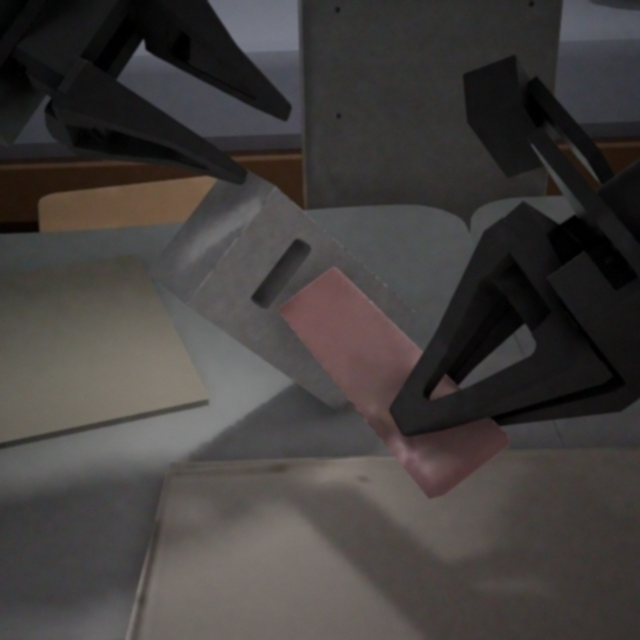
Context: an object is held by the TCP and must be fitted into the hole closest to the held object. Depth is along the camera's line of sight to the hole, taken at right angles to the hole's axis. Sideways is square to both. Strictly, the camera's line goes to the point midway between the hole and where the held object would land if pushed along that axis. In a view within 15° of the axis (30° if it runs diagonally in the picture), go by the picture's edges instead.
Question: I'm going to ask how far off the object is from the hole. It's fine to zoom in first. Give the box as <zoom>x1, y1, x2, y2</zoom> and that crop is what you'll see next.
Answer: <zoom>210, 140, 460, 390</zoom>
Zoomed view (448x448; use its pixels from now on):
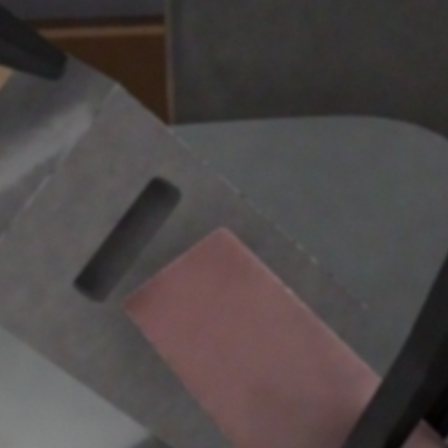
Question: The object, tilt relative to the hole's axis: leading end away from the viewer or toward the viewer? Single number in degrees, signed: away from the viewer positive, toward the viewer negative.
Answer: -6
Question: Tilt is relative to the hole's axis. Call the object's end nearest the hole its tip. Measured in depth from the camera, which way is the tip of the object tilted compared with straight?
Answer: Toward the camera
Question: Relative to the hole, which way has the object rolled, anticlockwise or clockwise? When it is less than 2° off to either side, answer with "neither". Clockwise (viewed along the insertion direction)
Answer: Clockwise
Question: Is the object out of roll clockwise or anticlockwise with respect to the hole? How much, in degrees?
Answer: Clockwise, 13°
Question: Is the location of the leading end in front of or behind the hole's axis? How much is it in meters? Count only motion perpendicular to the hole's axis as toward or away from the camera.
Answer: In front, 0.0007 m
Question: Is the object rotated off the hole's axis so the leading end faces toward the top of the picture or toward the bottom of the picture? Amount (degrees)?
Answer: Up, 10°
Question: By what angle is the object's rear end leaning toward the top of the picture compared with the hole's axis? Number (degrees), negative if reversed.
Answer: -10
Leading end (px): (172, 267)
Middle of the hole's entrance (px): (128, 239)
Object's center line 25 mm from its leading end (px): (228, 328)
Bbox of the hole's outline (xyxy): [74, 176, 180, 302]
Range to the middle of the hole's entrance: 45.4 cm
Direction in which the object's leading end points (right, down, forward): [-0.51, -0.57, 0.65]
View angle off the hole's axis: 39°
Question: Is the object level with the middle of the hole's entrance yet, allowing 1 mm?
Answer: No
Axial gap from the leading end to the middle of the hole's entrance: 0.0200 m
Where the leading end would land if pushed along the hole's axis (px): (127, 236)
